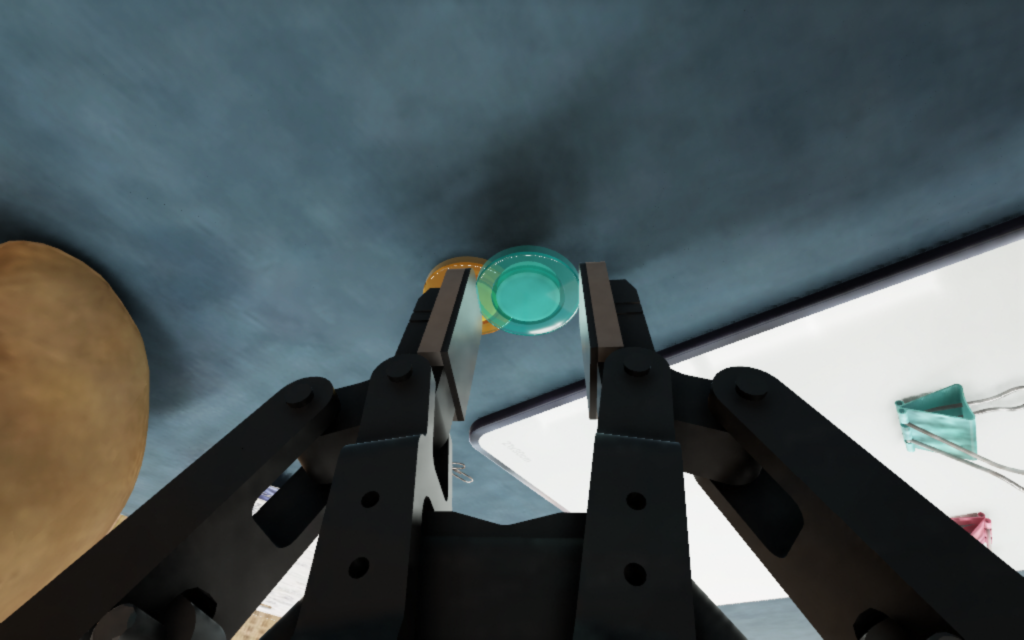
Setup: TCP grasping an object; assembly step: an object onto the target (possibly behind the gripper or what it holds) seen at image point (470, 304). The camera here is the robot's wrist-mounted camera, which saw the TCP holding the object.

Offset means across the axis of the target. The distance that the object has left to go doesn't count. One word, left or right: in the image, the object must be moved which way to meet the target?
left

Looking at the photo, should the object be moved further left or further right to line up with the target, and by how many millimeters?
Further left, 17.1 mm

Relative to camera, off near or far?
Near
